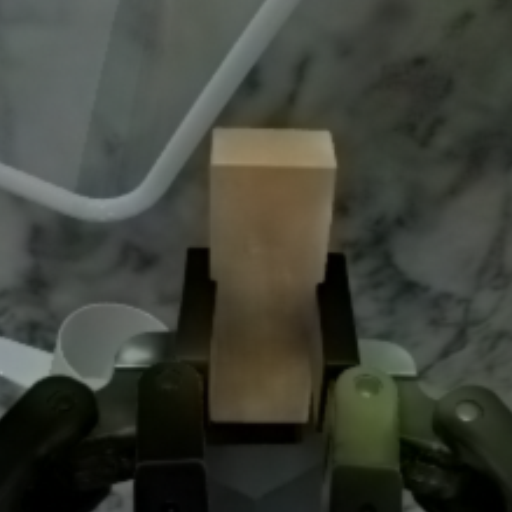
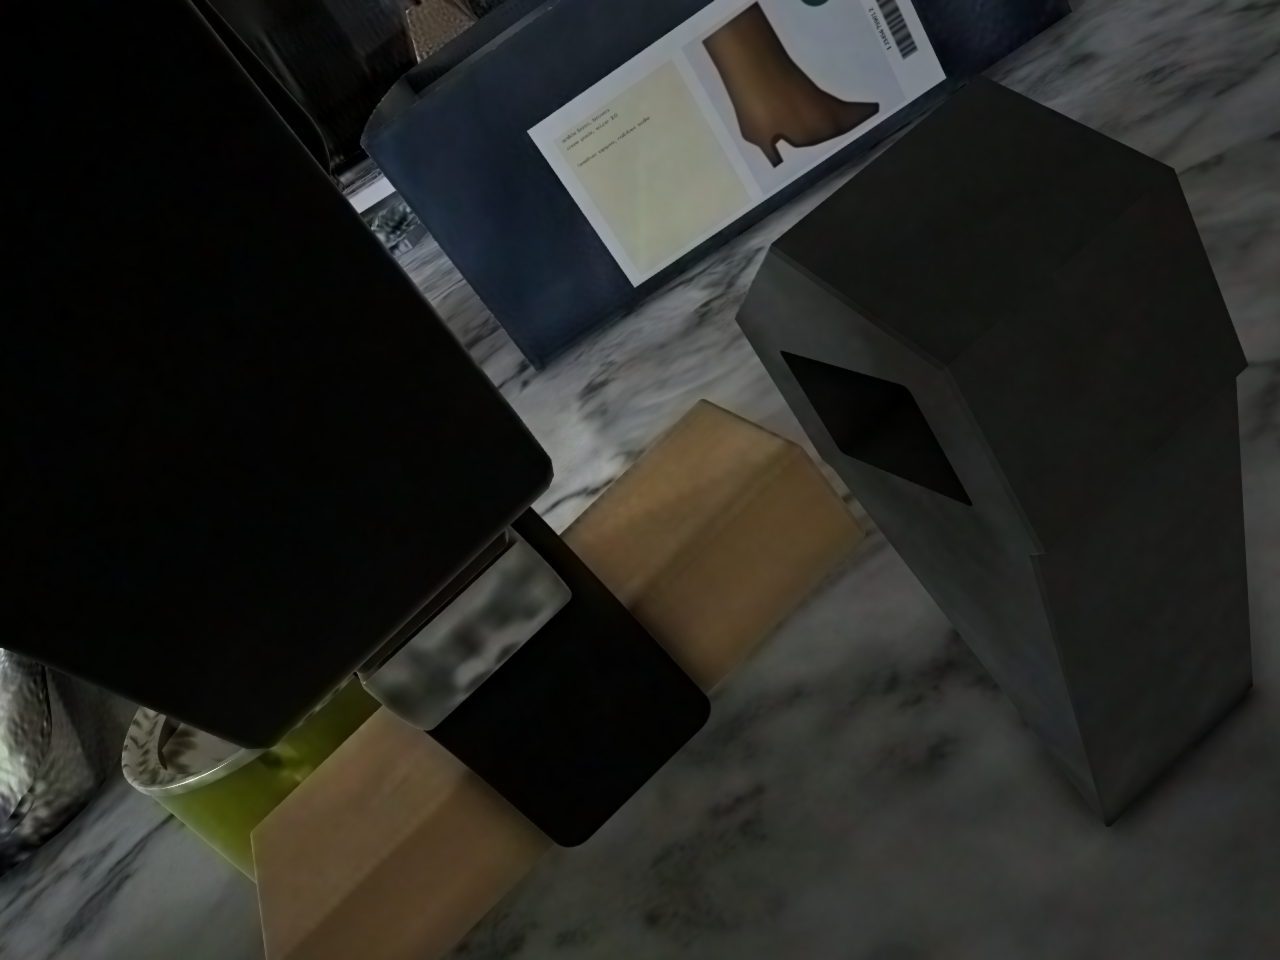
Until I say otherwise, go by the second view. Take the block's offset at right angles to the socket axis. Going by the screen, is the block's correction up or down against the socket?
The correction is down on the screen.
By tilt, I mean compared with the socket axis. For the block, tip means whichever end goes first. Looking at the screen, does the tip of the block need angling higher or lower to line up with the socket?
Lower
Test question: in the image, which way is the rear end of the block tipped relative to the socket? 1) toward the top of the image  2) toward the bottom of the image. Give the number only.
2
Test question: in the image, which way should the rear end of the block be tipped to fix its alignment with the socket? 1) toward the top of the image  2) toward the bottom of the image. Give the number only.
1
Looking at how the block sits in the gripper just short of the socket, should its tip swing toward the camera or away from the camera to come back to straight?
Its tip should swing 3° away from the camera.
